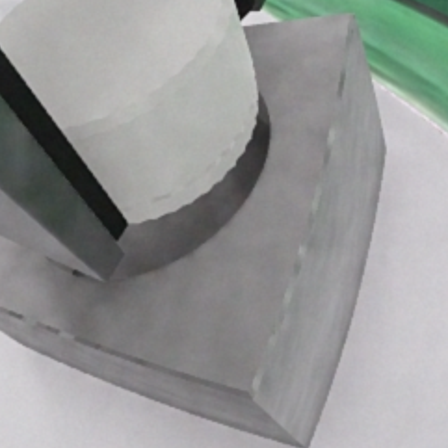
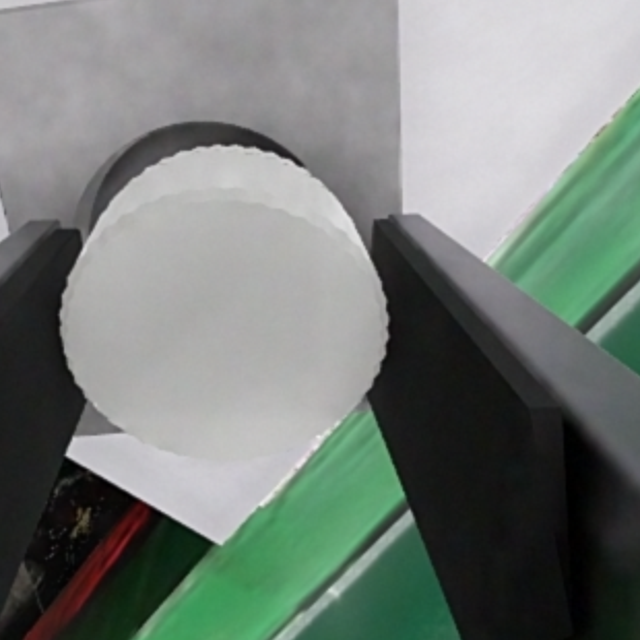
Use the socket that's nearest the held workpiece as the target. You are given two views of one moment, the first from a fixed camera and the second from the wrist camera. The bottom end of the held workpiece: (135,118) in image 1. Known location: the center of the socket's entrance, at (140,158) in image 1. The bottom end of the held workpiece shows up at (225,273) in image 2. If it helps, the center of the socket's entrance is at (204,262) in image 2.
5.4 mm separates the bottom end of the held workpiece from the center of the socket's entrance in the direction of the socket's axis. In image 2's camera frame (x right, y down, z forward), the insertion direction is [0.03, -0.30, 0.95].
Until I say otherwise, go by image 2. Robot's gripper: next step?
Tilt the held workpiece's rear end 2 degrees left and 9 degrees closer to the camera, pivoting on its leading end. Move the held workpiece 3 mm left. Then push it straight in.
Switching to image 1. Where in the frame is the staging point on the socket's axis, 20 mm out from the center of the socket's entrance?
(70,66)
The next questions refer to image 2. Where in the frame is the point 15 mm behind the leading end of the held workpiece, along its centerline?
(224,331)
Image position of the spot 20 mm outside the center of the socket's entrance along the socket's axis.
(193,309)
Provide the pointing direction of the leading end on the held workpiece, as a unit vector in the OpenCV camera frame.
[0.01, -0.46, 0.89]
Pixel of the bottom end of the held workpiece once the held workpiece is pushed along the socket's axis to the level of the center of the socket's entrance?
(226,263)
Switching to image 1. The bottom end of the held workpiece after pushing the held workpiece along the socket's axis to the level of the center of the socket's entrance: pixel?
(151,141)
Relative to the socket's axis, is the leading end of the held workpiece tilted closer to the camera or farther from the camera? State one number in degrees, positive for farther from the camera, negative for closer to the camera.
8
